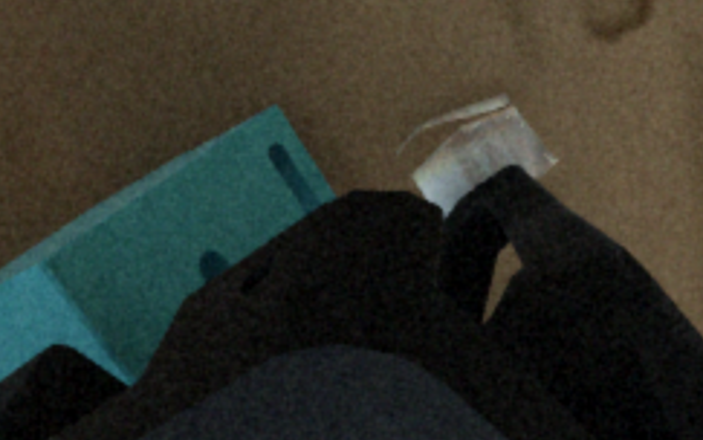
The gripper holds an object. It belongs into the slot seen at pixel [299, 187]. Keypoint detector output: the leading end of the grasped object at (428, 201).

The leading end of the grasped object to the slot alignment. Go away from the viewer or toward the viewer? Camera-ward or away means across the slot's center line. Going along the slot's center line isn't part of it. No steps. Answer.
Away
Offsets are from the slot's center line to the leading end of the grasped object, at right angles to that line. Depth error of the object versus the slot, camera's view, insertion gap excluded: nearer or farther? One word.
nearer
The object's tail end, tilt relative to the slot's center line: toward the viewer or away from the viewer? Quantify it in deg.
Away, 13.8 degrees
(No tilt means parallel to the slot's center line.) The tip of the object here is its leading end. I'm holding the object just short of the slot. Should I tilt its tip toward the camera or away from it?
Away from the camera.
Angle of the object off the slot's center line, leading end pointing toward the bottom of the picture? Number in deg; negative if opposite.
4.8
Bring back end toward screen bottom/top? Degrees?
Toward screen bottom, 4.8°
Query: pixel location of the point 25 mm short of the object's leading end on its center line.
(532, 138)
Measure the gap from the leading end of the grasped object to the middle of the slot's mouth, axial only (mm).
30 mm
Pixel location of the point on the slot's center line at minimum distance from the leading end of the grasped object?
(410, 129)
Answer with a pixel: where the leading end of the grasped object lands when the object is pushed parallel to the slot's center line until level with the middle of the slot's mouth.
(310, 258)
